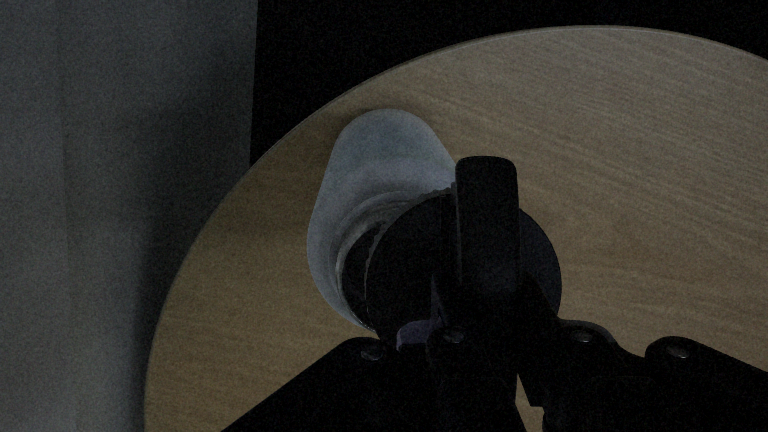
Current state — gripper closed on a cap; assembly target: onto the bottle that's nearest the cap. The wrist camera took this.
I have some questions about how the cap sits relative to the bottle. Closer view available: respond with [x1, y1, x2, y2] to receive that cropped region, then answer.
[290, 32, 690, 432]
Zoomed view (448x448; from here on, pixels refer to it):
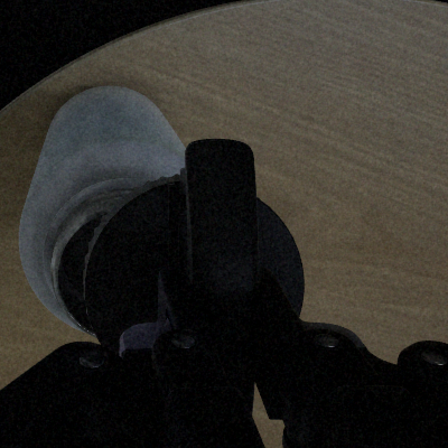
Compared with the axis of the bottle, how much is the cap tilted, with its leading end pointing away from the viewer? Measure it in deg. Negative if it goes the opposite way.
+10
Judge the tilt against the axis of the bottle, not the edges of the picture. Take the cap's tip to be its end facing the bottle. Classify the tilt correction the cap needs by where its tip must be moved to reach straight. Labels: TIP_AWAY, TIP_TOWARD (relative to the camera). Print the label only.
TIP_TOWARD
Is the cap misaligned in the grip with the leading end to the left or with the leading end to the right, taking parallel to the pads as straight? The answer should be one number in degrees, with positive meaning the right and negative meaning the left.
-1
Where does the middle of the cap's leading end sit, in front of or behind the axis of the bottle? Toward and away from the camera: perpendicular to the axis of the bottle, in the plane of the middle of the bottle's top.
In front
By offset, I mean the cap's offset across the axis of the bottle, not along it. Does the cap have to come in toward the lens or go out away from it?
out
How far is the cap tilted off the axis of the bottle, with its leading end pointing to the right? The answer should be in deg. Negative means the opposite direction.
-3
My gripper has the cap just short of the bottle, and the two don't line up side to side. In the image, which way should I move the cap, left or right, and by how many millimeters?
Left, 20.2 mm
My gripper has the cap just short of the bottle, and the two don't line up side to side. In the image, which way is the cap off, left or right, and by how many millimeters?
Right, 20.2 mm
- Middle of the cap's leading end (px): (185, 274)
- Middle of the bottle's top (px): (127, 277)
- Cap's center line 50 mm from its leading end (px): (213, 316)
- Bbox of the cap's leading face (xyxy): [83, 173, 286, 372]
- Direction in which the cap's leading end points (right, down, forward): [-0.03, -0.11, 0.99]
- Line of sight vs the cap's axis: 15°
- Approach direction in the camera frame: [-0.02, -0.29, 0.96]
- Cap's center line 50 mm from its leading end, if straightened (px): (211, 349)
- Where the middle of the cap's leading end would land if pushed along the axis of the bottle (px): (176, 249)
